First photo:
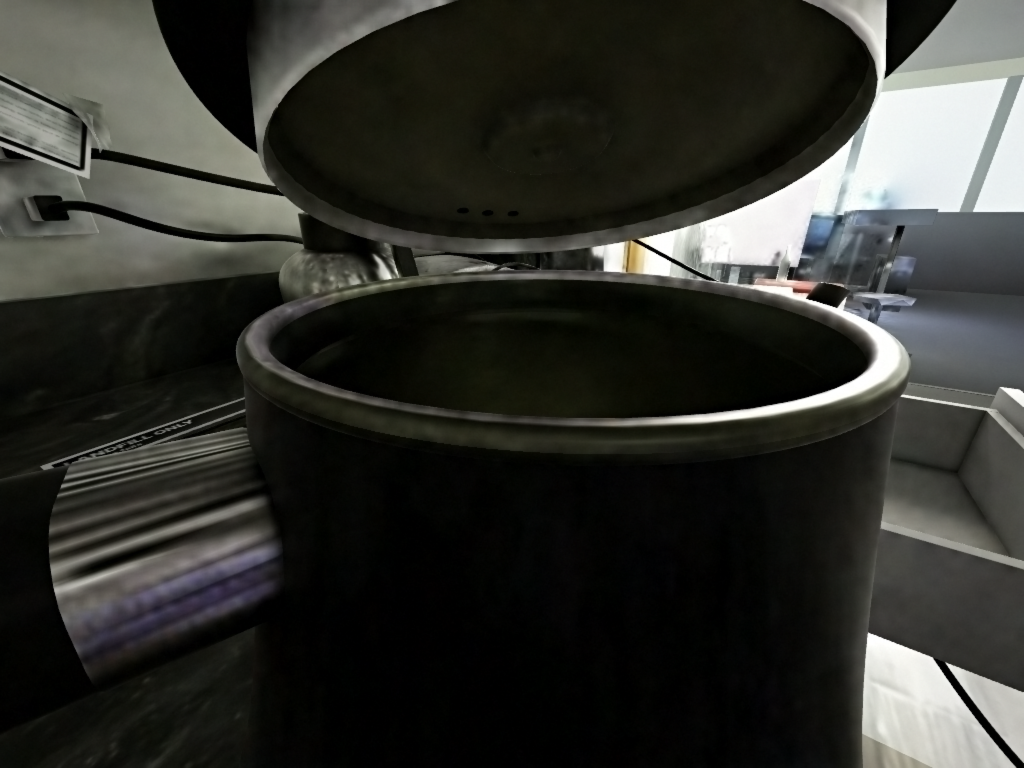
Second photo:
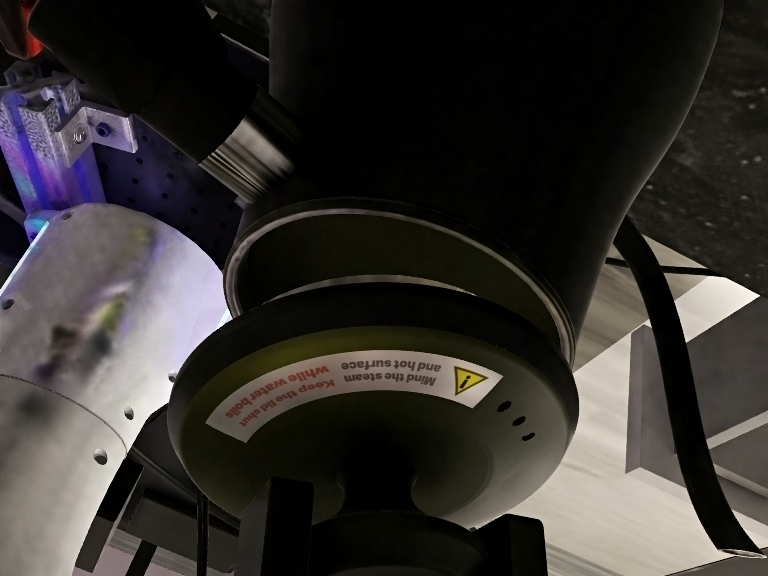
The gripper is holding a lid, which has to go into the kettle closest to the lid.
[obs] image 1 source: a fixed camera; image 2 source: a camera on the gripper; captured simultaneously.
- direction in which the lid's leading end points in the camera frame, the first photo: [0.06, 1.00, 0.08]
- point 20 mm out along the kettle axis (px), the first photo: (556, 151)
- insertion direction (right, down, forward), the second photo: [0.25, -0.75, 0.61]
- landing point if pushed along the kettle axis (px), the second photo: (390, 335)
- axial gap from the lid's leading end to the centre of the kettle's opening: 14.7 mm
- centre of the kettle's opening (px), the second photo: (390, 337)
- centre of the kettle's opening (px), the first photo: (551, 302)
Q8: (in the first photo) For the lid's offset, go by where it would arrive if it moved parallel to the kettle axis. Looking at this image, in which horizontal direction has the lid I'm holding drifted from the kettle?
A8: To the left.
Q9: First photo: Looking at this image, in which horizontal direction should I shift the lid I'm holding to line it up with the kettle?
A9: To the right.
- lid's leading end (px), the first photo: (549, 195)
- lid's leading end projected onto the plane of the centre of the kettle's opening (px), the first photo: (546, 302)
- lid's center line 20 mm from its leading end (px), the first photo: (541, 41)
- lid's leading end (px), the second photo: (373, 389)
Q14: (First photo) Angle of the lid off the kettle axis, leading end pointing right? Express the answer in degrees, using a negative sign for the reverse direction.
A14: 5
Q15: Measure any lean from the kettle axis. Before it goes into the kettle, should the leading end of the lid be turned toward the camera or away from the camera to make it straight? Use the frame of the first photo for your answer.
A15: away
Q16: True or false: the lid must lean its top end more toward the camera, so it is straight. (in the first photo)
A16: True
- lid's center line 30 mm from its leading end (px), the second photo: (378, 519)
